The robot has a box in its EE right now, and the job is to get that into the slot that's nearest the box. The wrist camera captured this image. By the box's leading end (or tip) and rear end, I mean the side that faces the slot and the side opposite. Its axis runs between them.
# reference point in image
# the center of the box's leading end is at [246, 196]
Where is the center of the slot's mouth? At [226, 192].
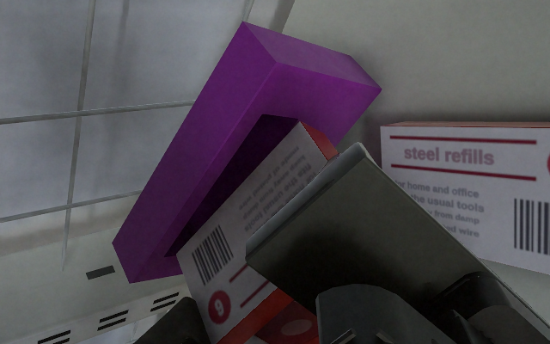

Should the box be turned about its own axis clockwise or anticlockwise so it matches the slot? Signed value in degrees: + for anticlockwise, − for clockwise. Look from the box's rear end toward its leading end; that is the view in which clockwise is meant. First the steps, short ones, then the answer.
Across its leading end, its midline runs from [189, 256] to [312, 126]
Matched to the slot, that would run from [202, 256] to [299, 122]
So it's rolled about 10° clockwise
Answer: 10
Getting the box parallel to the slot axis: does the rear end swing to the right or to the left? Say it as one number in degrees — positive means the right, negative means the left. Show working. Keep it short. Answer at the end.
Leading end at [246, 196]
10 mm back along its center line: [258, 218]
If it were straight, that would be at [261, 218]
The difference has a component of 2.3 px to the left
At about 3.09 px/mm, that's 2.3 / 3.09 = 0.7 mm
Its rear end leans asin(0.7 / 10) = 4° that way, so its leading end points to the right
Answer: 4
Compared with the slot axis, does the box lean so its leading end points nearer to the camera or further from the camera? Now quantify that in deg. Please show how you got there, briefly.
If it were straight, the box would be seen about 62° from end-on
It's seen about 55° from end-on
Its rear end leans 62 - 55 = 7° nearer to the camera, so its leading end points further from the camera
Answer: 7° further
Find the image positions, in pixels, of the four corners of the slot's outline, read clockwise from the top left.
[262, 113], [298, 118], [199, 252], [163, 257]
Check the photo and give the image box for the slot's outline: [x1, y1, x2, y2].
[163, 113, 298, 257]
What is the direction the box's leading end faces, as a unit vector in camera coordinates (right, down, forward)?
[-0.41, -0.70, 0.58]
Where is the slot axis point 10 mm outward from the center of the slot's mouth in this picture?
[240, 215]
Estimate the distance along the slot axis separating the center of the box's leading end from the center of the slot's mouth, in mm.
4.9
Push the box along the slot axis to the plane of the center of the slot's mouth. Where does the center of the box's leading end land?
[239, 185]
